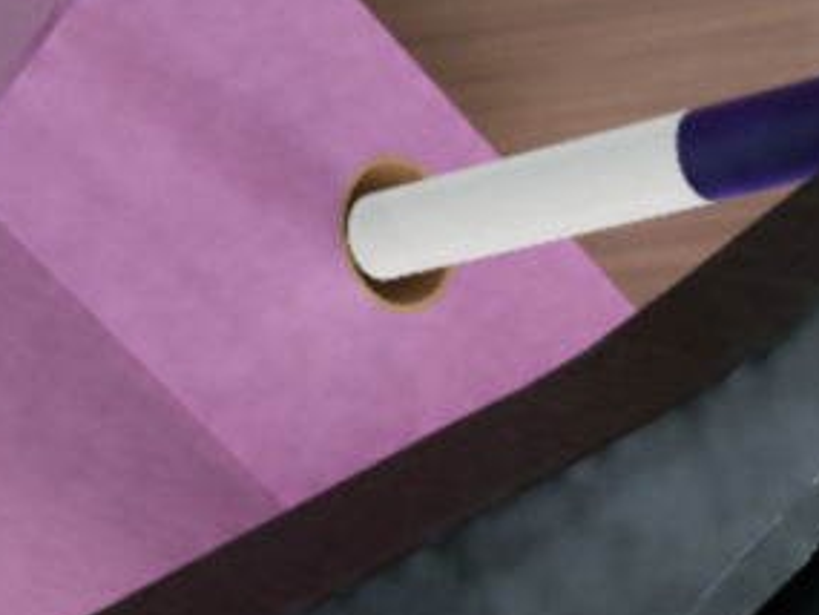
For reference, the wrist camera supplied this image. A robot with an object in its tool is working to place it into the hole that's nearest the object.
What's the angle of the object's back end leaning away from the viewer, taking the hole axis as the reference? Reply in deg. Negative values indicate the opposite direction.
4

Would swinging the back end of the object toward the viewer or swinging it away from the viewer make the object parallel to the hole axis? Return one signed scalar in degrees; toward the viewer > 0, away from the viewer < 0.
4

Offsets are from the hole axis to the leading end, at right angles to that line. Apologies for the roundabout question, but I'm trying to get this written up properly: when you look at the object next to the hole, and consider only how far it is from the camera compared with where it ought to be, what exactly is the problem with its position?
It's too close to the camera

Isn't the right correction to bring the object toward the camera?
No

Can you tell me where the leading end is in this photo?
(378, 236)

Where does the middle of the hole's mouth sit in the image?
(398, 233)

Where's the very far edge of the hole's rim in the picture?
(447, 221)

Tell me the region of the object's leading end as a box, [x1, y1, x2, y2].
[347, 194, 408, 279]

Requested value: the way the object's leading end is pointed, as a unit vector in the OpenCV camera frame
[-0.76, 0.28, 0.59]

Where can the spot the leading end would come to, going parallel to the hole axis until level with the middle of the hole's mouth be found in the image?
(369, 239)
